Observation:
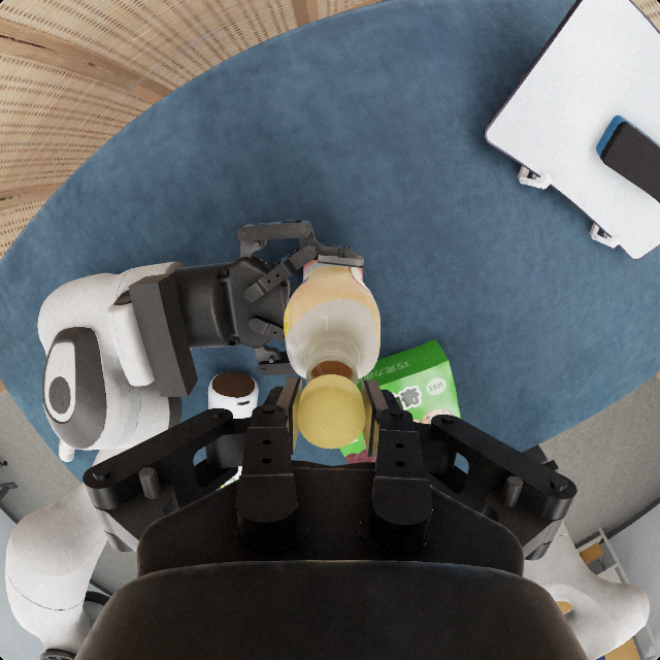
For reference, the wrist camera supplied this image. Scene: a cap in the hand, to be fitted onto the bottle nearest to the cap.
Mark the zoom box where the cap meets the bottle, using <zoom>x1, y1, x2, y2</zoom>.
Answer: <zoom>260, 310, 400, 450</zoom>
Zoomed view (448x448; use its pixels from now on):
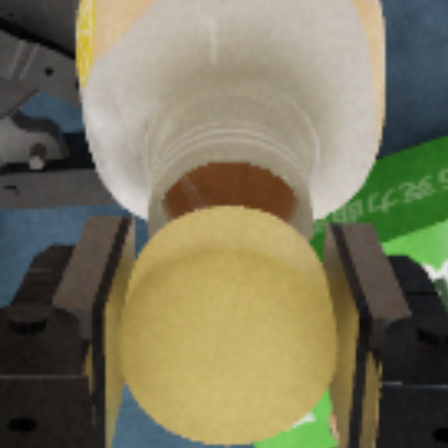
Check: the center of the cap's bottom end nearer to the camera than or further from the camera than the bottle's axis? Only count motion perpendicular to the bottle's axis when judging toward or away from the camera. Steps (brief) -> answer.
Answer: Leading end at (227, 300), bottle at (230, 226)
Gap along the axis ≈ 7.4 mm
Pushed straight on, it lands at (228, 272)
Its miss has a component of 46.3 px further from the camera
Scale that way ≈ 5.25 px/mm
Offset = 46.3 / 5.25 = 8.8 mm
Answer: further
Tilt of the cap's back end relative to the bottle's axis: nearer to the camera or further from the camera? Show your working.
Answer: Leading end at (227, 300)
10 mm back along its center line: (227, 328)
If it were straight, that would be at (227, 343)
The difference has a component of 13.2 px nearer to the camera
At about 5.32 px/mm, that's 13.2 / 5.32 = 2.5 mm
Its back end leans asin(2.5 / 10) = 14° that way, so its leading end points further from the camera
Answer: nearer
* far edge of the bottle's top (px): (229, 293)
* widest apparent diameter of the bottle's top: 167 px
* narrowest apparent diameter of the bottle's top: 139 px
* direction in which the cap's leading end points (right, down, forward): [0.00, -0.18, 0.98]
